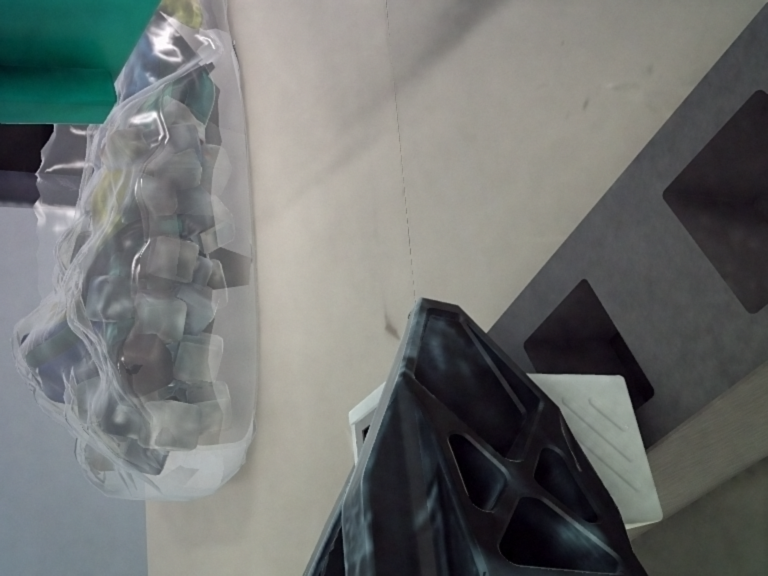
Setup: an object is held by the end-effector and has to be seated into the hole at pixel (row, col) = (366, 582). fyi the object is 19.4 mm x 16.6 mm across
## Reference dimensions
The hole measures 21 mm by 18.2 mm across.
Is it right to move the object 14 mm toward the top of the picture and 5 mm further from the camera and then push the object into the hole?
Not yet. Swing the object's rear end 5° toward the bottom of the picture and 6° nearer to the camera, pivoting on its leading end. Twist it 13° anticlockwise, as seen from its rear end. Then make that move, and push it straight in.

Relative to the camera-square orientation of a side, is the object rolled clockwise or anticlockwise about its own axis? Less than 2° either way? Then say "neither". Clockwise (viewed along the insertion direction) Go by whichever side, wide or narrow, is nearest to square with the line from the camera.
anticlockwise
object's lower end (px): (605, 459)
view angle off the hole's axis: 44°
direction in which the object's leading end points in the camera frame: [0.91, 0.06, 0.41]
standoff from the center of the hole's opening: 4 mm
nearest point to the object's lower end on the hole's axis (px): (562, 367)
